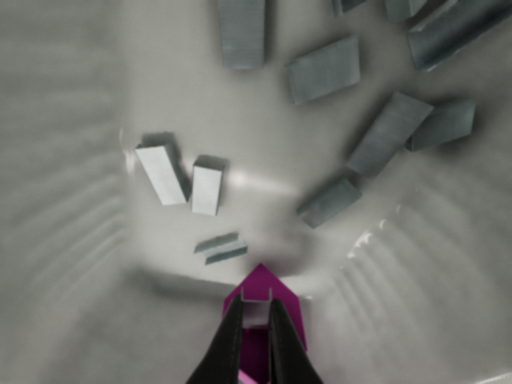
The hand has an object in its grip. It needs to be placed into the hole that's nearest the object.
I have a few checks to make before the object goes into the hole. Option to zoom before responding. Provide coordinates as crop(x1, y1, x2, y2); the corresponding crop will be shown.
crop(210, 260, 310, 360)
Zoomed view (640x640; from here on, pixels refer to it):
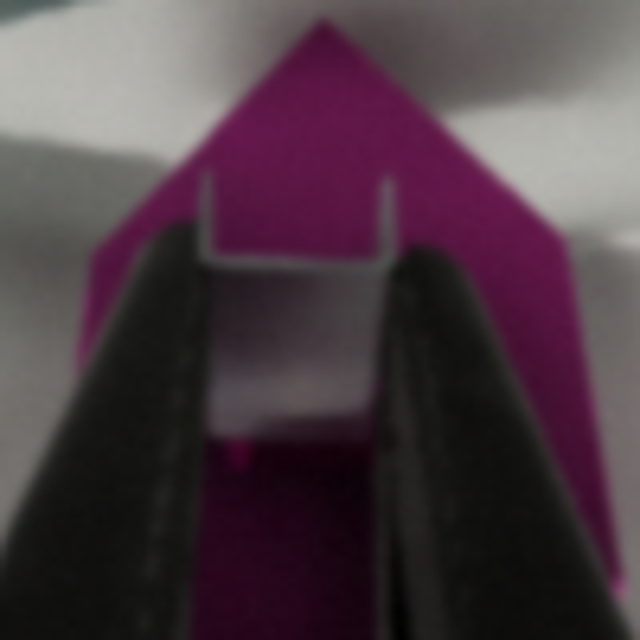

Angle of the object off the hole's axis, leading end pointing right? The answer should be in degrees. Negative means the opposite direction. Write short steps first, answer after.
Leading end at [289, 395]
20 mm back along its center line: [294, 280]
If it were straight, that would be at [267, 274]
The difference has a component of 26.0 px right
At about 14.12 px/mm, that's 26.0 / 14.12 = 1.8 mm
Its back end leans asin(1.8 / 20) = 5° that way, so its leading end points left
Answer: -5

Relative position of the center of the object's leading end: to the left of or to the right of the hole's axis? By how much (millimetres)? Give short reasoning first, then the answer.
Leading end at [289, 395], hole at [328, 396]
Gap along the axis ≈ 0.9 mm
Pushed straight in, it lands at [290, 400]
Its miss has a component of 37.7 px left
Scale that way ≈ 12.41 px/mm
Offset = 37.7 / 12.41 = 3.0 mm
Answer: Left, 3.0 mm
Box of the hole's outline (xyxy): [225, 330, 434, 467]
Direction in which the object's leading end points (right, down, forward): [-0.02, 0.81, 0.59]
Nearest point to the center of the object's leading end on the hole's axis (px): [327, 391]
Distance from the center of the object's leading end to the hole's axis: 3.1 mm
